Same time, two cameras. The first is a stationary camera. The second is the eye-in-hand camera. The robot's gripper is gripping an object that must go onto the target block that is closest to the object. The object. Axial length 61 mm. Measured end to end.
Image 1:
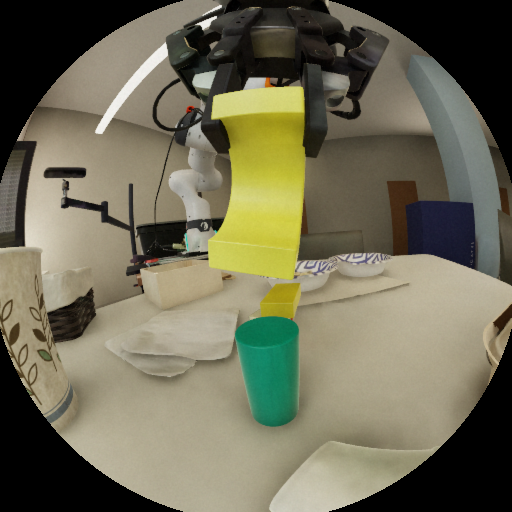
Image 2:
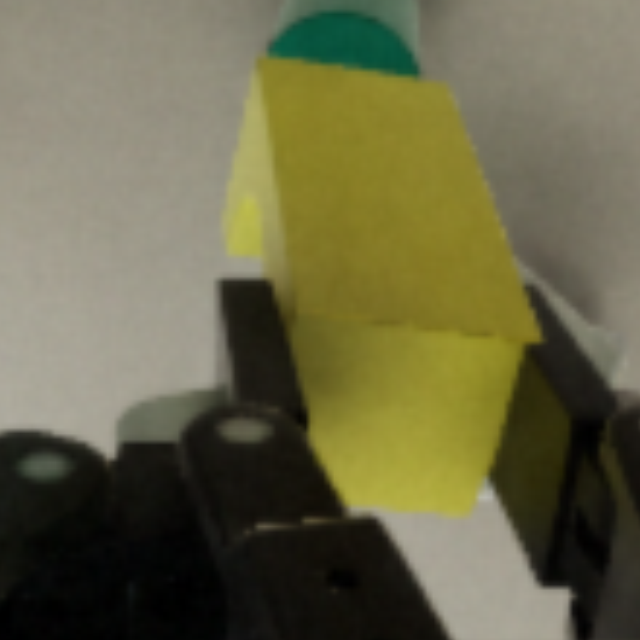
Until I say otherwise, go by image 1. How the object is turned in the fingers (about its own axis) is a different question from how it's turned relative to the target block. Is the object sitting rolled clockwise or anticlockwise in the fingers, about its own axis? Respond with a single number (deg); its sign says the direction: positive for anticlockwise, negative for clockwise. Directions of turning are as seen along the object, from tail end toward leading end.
-7

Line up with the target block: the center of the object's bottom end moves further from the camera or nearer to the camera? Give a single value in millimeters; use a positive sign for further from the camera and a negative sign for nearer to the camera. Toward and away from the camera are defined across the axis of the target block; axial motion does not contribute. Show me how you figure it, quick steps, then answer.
Image 1: leading end at (259, 260), target block at (266, 329)
Image 2: leading end at (332, 150), target block at (339, 91)
Let g be the gap along the axis, d the offset away from image 1's camera, and s the offset to the right in image 1
s ≈ 0.0 mm
In image 1 it looks 26.7 mm out along the axis: 0.87 g + 0.49 d = 26.7
In image 2 it looks 9.2 mm out along the axis: 0.29 g - 0.94 d - 0.17 s = 9.2
Solving: g = 30.8 mm, d = -0.3 mm
Answer: 0.3

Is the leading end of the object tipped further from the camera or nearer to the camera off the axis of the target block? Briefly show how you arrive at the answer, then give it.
If it were straight, the object would be seen about 83° from end-on
It's seen about 70° from end-on
Its tail end leans 83 - 70 = 13° nearer to the camera, so its leading end points further from the camera
Answer: further

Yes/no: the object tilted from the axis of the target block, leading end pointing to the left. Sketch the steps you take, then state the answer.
Leading end at (259, 260)
50 mm back along its center line: (264, 131)
If it were straight, that would be at (246, 142)
The difference has a component of 18.2 px to the right
At about 2.54 px/mm, that's 18.2 / 2.54 = 7.2 mm
Its tail end leans asin(7.2 / 50) = 8° that way, so its leading end points to the left
Answer: yes

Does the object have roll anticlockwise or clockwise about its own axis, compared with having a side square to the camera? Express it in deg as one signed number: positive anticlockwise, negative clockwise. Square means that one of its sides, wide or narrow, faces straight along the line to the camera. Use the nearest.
-14
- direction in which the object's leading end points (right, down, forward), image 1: [-0.04, 0.95, 0.32]
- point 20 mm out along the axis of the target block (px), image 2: (335, 127)
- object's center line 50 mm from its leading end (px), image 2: (378, 364)
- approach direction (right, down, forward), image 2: [0.18, -0.54, 0.82]
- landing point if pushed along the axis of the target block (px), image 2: (340, 92)
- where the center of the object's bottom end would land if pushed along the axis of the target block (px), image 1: (266, 329)

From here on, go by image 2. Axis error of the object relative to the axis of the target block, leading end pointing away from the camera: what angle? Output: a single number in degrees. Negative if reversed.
-11
